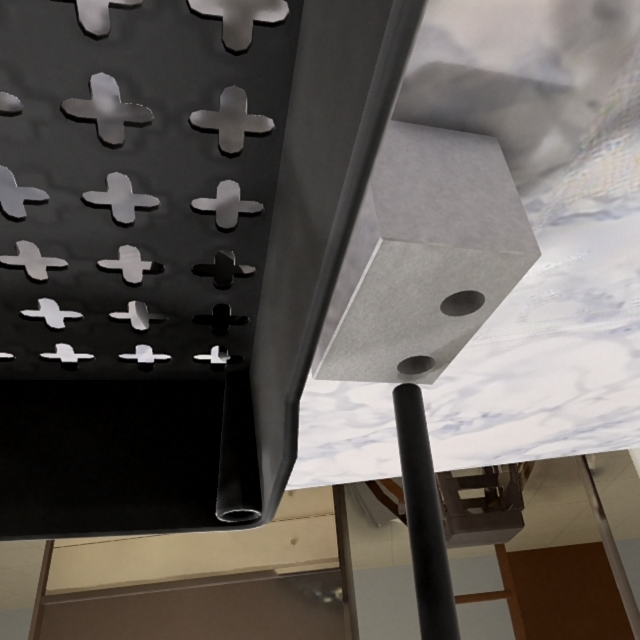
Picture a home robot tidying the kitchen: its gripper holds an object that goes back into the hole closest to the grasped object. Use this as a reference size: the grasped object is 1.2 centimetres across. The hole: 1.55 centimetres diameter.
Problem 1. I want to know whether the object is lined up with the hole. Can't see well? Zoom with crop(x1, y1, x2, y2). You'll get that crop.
crop(320, 300, 520, 500)
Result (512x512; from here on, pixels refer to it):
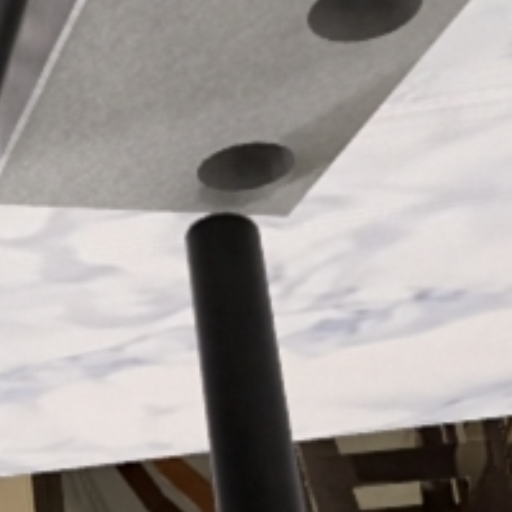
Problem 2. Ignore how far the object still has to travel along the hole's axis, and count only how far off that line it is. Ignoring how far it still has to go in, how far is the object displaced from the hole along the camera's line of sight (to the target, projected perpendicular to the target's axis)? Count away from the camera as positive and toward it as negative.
+8 mm
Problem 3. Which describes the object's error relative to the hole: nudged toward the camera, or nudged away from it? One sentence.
It's nudged away from the camera.
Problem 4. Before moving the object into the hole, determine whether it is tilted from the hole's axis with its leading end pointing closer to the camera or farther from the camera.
farther
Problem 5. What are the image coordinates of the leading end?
(221, 232)
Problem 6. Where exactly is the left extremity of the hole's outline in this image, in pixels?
(196, 176)
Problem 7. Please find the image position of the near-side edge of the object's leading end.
(217, 211)
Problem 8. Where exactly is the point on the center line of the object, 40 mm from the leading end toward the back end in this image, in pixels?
(253, 467)
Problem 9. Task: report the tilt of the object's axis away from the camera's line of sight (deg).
57°
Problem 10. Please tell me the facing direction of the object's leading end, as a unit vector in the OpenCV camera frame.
[-0.02, -0.76, 0.65]
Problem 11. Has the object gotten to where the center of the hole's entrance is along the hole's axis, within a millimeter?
no
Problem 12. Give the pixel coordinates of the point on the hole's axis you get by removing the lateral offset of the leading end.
(253, 203)
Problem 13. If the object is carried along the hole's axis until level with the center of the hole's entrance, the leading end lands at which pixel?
(214, 196)
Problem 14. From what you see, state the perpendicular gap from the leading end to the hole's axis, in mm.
10 mm
